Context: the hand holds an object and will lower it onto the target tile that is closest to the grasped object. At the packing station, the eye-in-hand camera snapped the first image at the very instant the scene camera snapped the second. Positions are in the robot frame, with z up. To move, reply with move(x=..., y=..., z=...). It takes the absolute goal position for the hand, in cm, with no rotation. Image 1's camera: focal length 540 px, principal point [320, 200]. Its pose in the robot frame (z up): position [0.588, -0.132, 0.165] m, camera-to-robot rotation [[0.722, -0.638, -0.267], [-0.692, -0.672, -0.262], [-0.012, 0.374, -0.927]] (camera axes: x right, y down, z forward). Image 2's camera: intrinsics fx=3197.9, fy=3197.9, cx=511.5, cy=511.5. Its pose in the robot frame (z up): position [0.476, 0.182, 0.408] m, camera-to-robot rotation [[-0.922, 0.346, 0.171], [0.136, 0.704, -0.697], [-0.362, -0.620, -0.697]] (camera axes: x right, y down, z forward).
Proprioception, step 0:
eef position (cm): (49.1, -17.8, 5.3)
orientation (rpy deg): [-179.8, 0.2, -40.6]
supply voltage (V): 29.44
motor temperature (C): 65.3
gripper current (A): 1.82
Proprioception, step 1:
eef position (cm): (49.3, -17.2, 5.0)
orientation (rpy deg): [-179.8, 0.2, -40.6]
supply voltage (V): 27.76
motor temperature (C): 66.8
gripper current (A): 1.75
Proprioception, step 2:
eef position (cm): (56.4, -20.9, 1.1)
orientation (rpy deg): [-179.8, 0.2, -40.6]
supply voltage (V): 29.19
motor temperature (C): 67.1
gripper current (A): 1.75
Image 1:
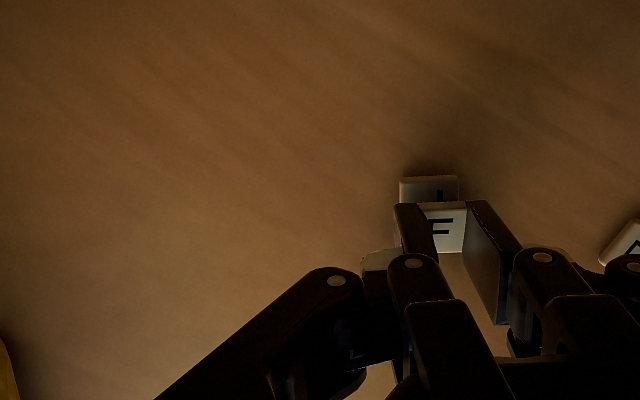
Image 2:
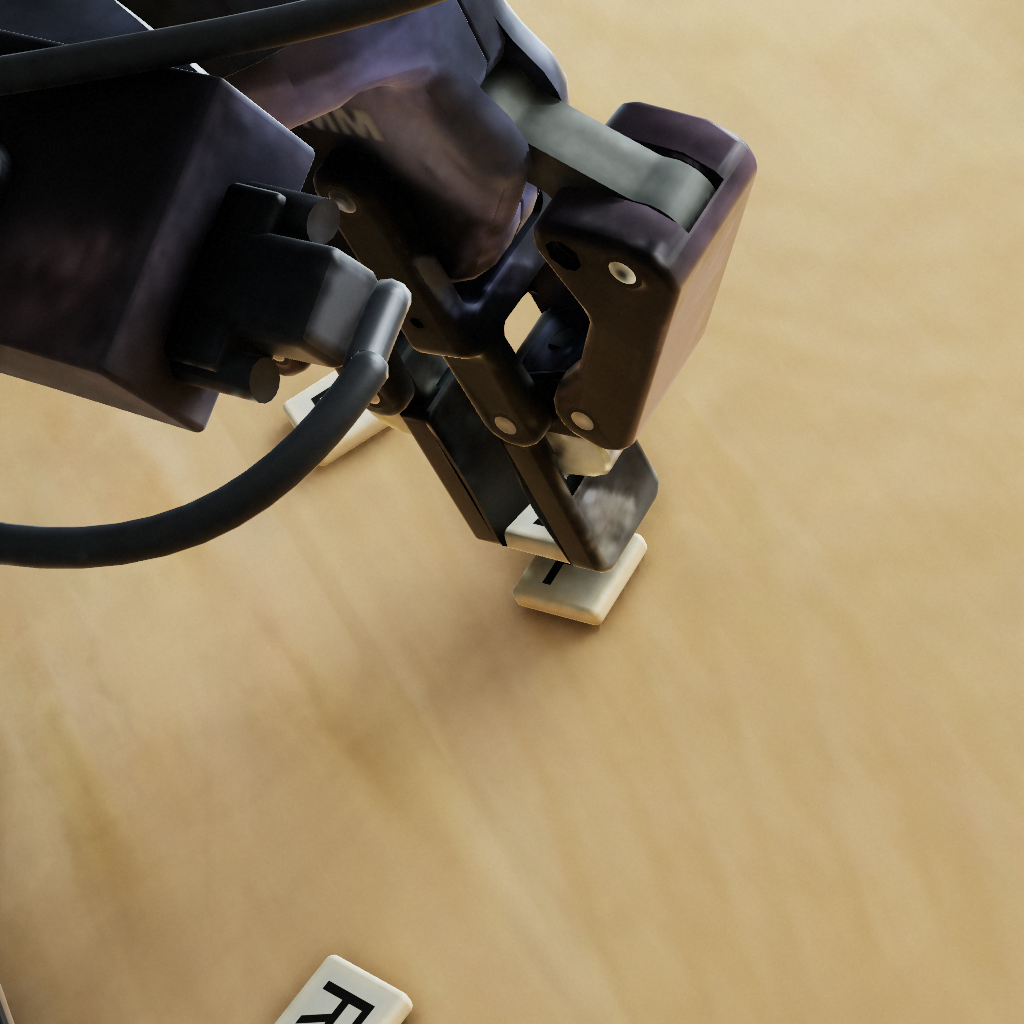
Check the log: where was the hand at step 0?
(49.1, -17.8, 5.3)
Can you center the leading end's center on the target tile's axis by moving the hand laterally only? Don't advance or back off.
move(x=56.6, y=-20.5, z=1.1)
